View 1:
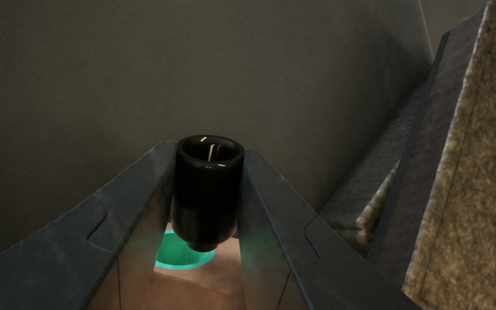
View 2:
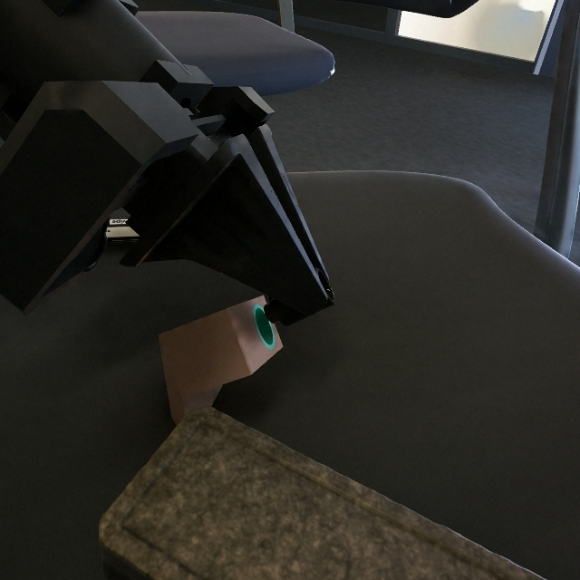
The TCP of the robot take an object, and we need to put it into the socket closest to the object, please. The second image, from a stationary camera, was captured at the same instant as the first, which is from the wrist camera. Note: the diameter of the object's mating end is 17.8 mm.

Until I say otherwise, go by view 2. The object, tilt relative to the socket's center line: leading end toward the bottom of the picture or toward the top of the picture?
down
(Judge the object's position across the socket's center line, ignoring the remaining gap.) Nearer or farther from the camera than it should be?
nearer
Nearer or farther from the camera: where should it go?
farther
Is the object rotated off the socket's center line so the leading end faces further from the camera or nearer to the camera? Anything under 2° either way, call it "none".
none
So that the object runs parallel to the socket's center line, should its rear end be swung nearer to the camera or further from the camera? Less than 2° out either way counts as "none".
none
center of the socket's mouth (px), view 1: (177, 248)
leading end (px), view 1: (202, 242)
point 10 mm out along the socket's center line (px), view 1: (180, 218)
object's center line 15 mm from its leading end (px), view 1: (206, 197)
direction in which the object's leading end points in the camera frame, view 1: [-0.12, 0.90, 0.42]
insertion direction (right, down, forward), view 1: [-0.12, 0.94, 0.32]
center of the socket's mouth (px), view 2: (264, 326)
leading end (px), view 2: (268, 314)
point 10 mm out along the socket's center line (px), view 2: (283, 319)
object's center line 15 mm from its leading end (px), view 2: (297, 300)
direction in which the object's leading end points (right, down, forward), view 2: [-0.86, 0.44, 0.26]
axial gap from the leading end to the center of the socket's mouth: 0.0067 m
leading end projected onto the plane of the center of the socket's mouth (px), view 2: (255, 319)
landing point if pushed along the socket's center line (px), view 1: (200, 263)
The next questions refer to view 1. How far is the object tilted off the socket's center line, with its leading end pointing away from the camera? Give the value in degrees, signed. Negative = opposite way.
+6
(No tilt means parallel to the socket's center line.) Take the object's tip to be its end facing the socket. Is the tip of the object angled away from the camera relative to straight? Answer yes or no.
yes
